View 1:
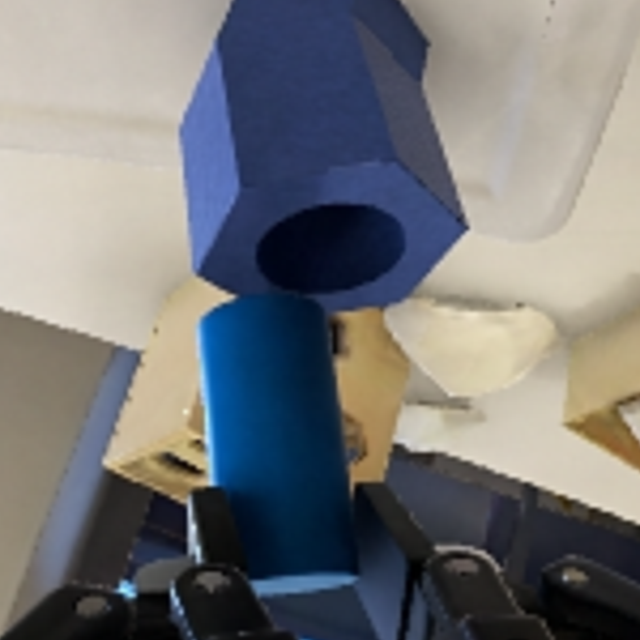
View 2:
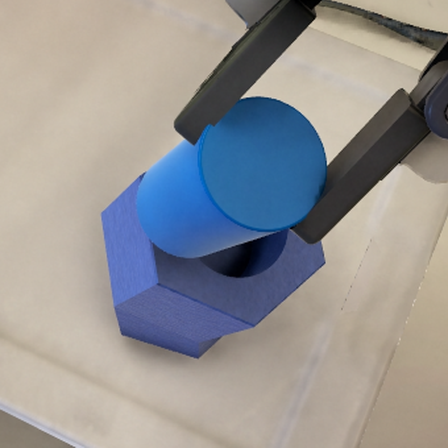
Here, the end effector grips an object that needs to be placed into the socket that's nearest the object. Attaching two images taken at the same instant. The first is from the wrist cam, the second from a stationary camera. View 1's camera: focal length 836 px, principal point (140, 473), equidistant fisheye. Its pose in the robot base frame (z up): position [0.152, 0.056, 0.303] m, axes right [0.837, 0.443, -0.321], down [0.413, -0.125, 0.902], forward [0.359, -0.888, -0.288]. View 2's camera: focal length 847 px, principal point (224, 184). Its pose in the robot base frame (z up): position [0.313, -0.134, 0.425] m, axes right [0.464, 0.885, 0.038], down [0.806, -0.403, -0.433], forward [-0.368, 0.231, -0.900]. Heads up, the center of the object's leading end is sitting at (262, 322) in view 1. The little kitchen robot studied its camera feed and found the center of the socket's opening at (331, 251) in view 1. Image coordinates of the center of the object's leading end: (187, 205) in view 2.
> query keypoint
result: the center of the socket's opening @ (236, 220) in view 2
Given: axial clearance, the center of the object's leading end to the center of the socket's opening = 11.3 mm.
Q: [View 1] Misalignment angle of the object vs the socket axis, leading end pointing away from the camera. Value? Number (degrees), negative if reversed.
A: -6.3
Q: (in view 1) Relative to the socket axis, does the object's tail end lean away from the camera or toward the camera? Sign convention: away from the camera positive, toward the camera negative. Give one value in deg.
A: 6.3
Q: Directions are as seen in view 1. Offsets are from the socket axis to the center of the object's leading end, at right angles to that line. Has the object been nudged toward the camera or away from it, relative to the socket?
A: Away from it
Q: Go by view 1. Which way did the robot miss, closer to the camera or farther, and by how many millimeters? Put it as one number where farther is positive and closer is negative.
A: +7.0 mm
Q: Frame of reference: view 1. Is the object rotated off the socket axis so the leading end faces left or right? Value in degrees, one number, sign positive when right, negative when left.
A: 0.9
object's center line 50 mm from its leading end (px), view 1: (285, 542)
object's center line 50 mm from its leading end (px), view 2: (250, 170)
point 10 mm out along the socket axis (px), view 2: (249, 212)
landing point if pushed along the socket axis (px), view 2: (174, 214)
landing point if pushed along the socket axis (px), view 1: (257, 280)
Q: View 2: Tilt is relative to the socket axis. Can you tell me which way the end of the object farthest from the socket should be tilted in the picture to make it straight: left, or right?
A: Right
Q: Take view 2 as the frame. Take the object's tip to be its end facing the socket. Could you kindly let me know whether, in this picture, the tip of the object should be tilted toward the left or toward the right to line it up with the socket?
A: The tip should be tilted toward the left.
